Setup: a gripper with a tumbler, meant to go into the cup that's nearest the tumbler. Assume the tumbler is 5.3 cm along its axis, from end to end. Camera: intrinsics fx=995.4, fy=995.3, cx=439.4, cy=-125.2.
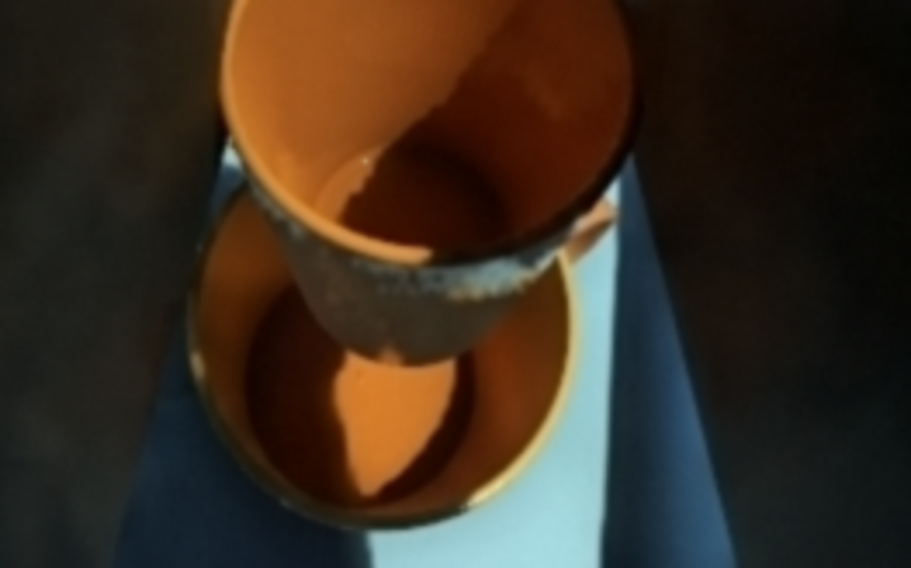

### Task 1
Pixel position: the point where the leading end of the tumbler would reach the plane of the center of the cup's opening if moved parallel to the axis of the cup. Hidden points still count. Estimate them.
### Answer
(392, 294)

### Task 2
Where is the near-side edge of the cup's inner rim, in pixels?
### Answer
(317, 501)

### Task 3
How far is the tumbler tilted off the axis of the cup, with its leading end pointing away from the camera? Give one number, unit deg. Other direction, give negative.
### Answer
2.1

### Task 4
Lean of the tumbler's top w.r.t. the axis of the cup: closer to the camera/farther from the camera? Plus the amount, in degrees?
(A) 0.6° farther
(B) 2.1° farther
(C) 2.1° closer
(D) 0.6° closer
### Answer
C

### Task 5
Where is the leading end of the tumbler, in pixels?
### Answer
(408, 249)

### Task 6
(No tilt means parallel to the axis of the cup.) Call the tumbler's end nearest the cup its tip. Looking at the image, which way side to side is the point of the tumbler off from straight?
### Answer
Right

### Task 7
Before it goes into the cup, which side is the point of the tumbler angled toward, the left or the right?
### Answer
It's angled toward the right.

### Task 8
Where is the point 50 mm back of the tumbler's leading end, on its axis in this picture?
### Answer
(432, 61)

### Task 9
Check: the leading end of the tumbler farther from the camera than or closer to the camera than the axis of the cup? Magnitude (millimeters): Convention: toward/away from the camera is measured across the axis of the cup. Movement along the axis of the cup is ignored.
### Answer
farther, 1 mm

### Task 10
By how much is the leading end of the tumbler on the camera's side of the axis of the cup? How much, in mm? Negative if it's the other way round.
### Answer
-1

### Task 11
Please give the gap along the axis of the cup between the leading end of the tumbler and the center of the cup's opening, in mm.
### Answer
18 mm

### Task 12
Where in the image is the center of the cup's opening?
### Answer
(388, 297)

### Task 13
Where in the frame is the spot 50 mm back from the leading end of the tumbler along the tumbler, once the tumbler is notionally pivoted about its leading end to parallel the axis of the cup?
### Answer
(475, 59)
